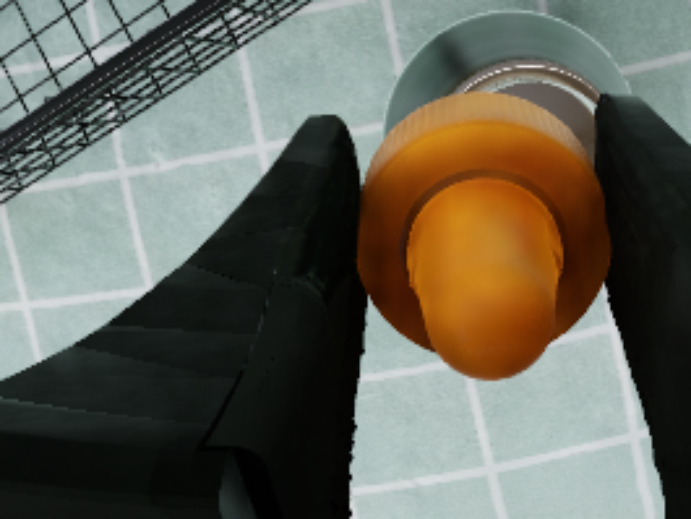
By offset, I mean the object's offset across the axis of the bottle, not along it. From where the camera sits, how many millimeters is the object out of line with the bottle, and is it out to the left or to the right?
8.0 mm, to the left
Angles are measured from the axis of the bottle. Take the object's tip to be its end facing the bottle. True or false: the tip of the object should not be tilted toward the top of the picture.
True
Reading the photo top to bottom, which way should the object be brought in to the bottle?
Toward the top
